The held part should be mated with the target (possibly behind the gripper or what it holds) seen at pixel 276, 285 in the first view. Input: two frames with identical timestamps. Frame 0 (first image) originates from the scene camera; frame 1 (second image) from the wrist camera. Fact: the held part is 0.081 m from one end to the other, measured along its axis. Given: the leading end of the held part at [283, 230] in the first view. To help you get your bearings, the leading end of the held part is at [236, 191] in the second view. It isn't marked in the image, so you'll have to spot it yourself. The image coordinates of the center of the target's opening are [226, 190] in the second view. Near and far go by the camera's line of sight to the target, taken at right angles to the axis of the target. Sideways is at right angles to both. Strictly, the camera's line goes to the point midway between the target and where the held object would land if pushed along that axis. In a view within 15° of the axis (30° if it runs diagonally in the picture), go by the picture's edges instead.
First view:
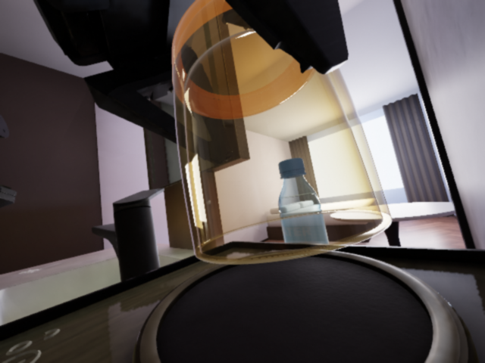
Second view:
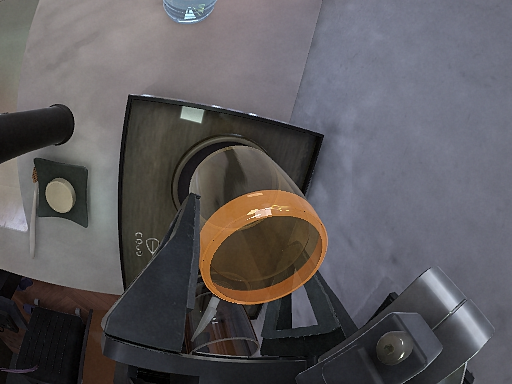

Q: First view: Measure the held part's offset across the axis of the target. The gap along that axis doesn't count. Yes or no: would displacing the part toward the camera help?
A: Yes
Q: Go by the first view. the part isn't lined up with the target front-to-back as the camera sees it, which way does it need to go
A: forward, toward the camera
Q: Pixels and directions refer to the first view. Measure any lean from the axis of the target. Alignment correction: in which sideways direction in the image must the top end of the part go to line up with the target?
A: Right
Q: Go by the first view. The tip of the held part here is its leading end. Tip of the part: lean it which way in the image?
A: Left
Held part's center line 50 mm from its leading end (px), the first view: [256, 118]
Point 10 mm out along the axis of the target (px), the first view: [271, 257]
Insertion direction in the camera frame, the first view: [0.16, 0.98, -0.12]
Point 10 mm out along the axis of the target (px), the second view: [229, 195]
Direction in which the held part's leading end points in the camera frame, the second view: [-0.26, -0.43, 0.86]
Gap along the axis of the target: 18.6 mm
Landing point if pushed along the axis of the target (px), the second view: [231, 182]
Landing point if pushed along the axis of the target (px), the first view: [291, 277]
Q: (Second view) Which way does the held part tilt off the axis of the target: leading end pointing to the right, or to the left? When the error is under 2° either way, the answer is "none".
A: Right
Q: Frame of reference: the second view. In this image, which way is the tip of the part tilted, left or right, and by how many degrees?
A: Right, 3 degrees
